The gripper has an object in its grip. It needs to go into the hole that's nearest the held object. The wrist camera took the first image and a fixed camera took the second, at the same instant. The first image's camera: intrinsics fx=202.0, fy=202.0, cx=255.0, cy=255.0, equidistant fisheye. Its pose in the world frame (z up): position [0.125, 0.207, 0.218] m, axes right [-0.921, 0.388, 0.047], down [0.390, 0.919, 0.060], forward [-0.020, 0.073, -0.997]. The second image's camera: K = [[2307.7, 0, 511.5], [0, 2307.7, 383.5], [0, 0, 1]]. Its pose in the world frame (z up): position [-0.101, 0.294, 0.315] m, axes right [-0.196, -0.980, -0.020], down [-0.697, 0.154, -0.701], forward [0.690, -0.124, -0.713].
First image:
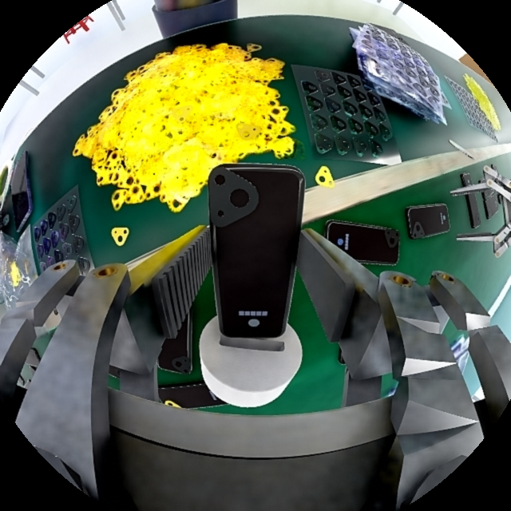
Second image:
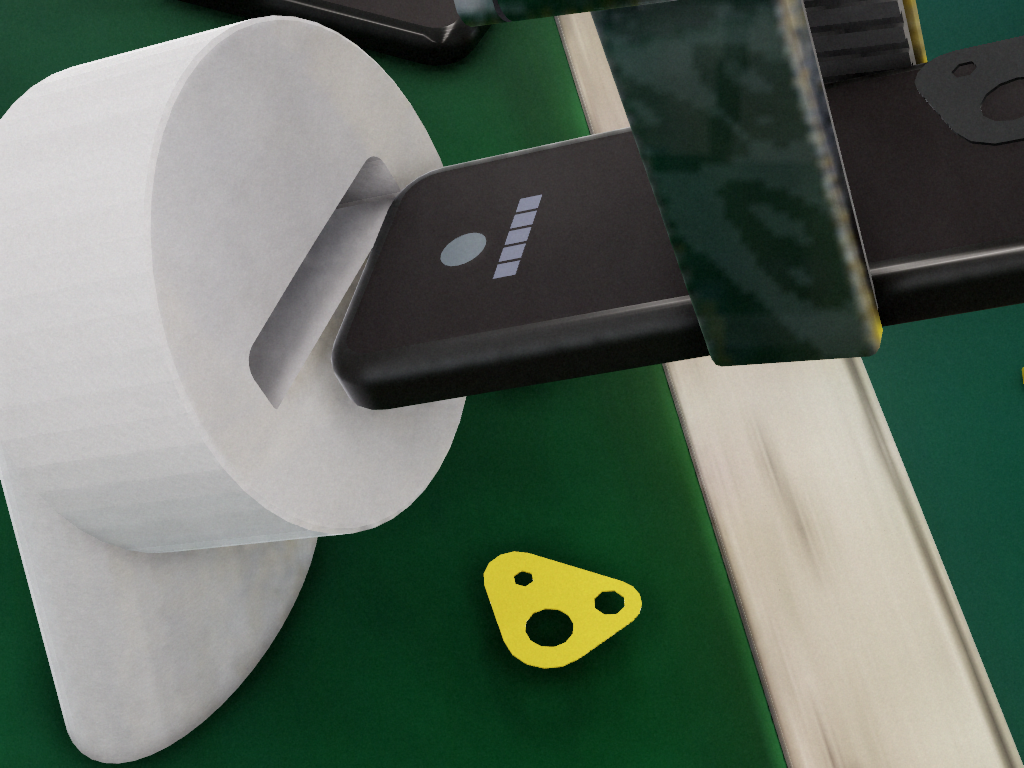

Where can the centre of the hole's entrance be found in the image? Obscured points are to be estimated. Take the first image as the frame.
[252, 344]
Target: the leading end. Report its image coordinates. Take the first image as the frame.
[252, 335]
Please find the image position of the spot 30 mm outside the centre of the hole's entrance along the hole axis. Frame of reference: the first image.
[258, 317]
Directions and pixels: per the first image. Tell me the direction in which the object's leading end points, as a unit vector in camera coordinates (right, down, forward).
[-0.03, 0.89, 0.45]
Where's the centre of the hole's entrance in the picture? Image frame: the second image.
[326, 273]
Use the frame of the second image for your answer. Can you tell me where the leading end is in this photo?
[366, 290]
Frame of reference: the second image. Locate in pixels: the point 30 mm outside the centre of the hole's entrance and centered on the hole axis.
[494, 242]
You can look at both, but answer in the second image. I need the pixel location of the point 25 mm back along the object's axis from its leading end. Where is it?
[518, 261]
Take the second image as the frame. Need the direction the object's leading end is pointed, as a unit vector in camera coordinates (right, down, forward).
[-0.89, 0.15, 0.43]
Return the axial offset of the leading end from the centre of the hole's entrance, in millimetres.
4.2
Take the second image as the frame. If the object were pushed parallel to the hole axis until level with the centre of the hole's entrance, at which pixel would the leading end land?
[343, 294]
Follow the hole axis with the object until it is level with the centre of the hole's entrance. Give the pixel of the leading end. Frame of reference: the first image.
[251, 339]
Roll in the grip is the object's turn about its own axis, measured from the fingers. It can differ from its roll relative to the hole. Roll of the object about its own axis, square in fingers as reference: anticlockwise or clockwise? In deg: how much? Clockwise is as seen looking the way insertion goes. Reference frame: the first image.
1° anticlockwise
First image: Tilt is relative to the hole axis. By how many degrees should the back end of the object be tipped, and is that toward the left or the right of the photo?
8°, toward the right.
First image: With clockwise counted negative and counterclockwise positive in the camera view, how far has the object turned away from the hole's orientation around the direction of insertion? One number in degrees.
+2°
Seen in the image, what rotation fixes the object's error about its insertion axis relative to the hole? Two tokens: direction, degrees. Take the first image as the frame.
clockwise 2
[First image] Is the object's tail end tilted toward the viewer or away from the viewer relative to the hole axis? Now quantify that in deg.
3° away
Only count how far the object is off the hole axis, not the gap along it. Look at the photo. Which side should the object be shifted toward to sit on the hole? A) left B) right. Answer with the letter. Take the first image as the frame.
B
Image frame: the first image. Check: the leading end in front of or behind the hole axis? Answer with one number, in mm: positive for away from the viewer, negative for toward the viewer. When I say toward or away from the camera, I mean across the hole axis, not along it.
4.6
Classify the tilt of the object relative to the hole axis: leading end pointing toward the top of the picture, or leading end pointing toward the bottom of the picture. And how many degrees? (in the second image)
1° down
